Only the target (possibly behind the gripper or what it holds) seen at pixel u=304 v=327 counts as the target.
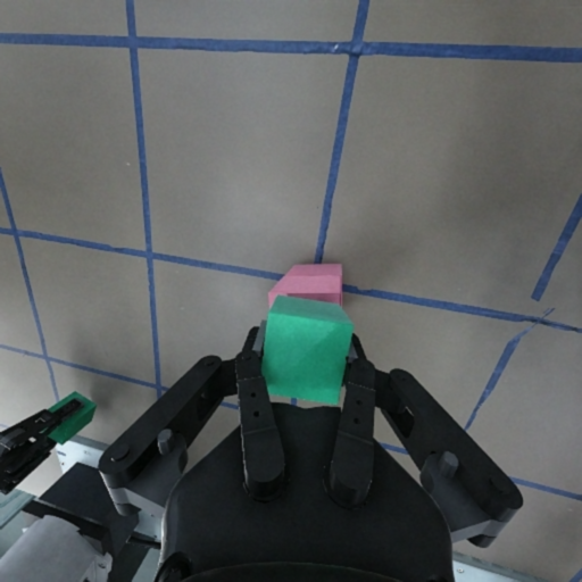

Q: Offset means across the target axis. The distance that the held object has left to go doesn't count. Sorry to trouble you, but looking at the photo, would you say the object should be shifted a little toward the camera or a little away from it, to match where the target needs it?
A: away

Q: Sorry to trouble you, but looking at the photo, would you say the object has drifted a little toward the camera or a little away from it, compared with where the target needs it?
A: toward

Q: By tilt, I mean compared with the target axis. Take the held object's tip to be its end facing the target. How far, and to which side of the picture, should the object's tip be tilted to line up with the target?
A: 7° to the right

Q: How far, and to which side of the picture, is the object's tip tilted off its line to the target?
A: 7° to the left

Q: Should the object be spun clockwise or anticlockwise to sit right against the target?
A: anticlockwise

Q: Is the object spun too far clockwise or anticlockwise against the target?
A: clockwise

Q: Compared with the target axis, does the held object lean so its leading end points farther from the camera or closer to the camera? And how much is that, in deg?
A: Farther, 9 degrees

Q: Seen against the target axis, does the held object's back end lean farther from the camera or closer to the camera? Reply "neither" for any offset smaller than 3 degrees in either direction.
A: Closer
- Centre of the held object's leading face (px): [302, 330]
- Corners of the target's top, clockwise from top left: [267, 292], [340, 293], [339, 360], [273, 356]
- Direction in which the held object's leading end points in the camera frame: [0.04, -0.18, 0.98]
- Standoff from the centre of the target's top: 10.8 mm
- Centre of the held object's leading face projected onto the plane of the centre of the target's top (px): [304, 324]
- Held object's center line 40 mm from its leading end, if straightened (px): [293, 359]
